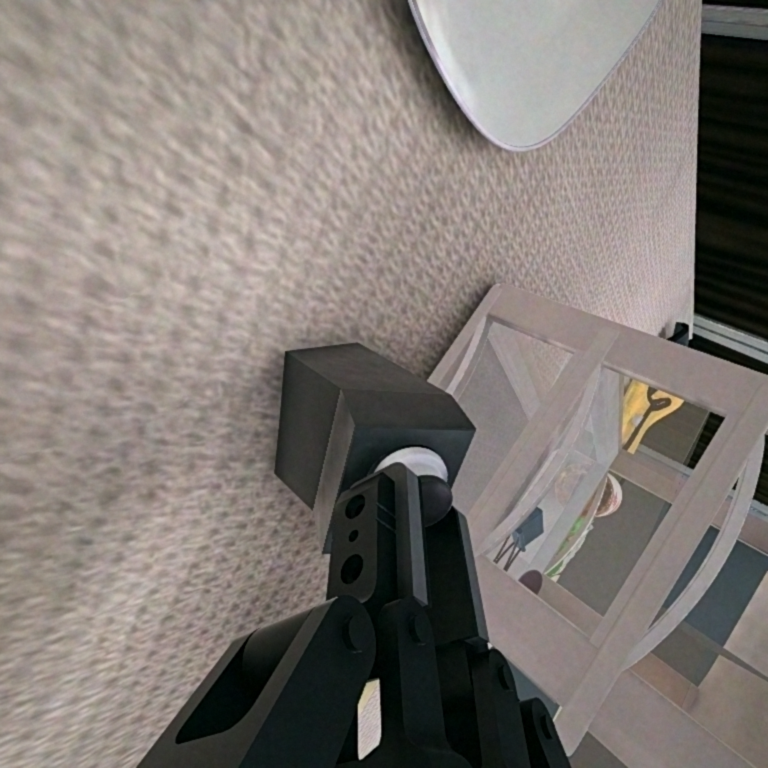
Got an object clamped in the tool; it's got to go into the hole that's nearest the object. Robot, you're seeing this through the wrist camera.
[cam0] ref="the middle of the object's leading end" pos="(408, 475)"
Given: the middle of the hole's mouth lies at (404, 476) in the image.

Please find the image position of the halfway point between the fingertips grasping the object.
(407, 520)
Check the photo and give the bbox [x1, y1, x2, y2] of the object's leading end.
[371, 445, 443, 503]
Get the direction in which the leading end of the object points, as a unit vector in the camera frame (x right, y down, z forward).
[-0.22, -0.49, 0.84]
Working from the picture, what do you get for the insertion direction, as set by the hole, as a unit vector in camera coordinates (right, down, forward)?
[-0.28, -0.52, 0.80]
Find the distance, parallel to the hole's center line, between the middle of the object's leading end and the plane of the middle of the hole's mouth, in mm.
4.3 mm
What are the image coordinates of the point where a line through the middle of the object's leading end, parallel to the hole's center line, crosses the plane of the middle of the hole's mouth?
(403, 466)
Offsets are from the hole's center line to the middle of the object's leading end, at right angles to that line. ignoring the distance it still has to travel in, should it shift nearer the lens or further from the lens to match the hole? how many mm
further from the lens, 4.3 mm
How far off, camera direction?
4.3 mm too close to the camera.
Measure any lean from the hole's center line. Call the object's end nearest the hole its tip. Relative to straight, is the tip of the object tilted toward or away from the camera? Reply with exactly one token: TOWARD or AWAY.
AWAY
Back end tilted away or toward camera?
toward
